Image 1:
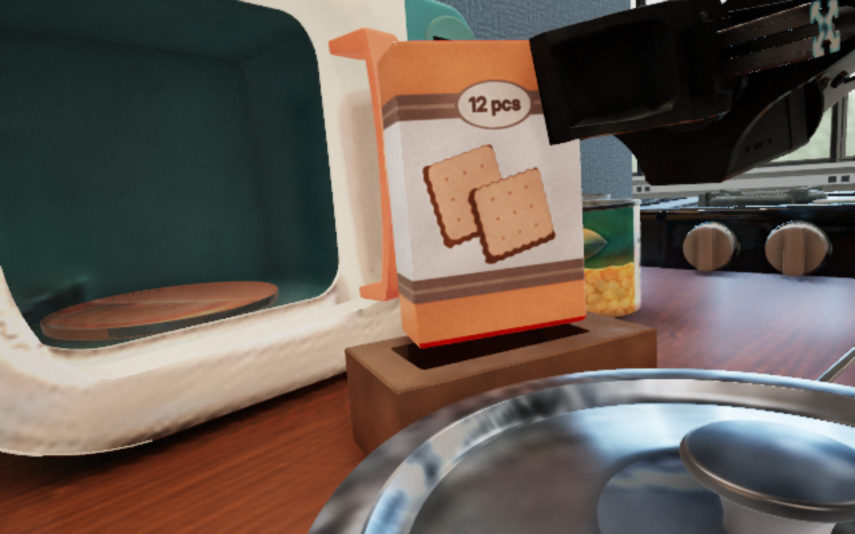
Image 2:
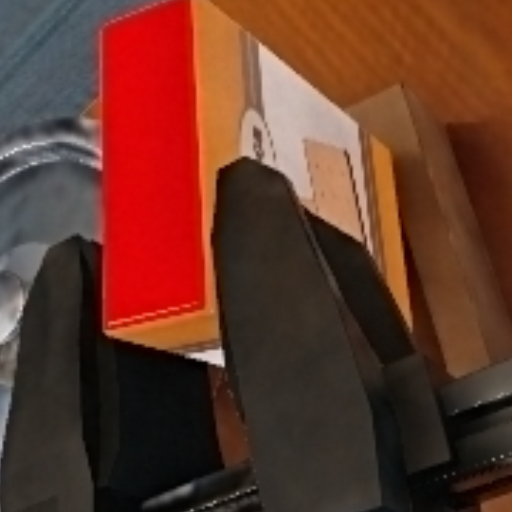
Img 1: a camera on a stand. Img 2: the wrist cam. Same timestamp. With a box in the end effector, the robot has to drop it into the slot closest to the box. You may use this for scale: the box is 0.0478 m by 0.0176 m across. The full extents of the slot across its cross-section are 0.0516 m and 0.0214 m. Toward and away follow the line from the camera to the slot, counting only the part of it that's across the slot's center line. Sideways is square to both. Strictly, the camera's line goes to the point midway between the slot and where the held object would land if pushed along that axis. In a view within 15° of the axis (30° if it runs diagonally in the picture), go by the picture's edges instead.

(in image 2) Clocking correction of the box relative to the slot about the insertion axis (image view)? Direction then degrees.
CCW 9.1 deg
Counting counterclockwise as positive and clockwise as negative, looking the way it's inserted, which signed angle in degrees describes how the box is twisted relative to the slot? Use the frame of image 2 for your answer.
-9.1°
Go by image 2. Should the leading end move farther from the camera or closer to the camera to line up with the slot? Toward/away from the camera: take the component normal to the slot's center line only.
Farther
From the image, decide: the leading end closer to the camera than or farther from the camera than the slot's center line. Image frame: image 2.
Closer
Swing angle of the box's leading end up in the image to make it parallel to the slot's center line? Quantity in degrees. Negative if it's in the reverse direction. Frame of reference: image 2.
0.6
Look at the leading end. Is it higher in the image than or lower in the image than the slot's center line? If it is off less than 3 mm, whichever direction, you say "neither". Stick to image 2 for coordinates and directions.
neither
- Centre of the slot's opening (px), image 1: (491, 339)
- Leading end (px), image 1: (493, 327)
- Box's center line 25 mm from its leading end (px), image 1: (487, 237)
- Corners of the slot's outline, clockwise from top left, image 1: (388, 348), (543, 316), (592, 331), (422, 370)
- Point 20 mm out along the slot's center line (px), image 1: (487, 267)
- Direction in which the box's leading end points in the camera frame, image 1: [0.08, 0.98, 0.16]
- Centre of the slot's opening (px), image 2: (363, 267)
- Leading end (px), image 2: (365, 270)
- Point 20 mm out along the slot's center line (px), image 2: (320, 245)
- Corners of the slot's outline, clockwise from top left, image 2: (290, 176), (377, 137), (448, 372), (349, 406)
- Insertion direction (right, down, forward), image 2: [0.48, 0.26, 0.84]
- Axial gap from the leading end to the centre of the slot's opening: 3 mm
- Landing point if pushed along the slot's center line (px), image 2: (371, 272)
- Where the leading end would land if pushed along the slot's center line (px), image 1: (494, 337)
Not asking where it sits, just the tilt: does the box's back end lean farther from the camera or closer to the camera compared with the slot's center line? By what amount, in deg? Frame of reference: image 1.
0.6 degrees closer
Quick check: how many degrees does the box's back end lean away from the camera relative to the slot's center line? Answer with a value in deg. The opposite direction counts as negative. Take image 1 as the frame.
-0.6
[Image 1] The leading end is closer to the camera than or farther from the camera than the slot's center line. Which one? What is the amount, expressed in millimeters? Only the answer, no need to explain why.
2 mm farther
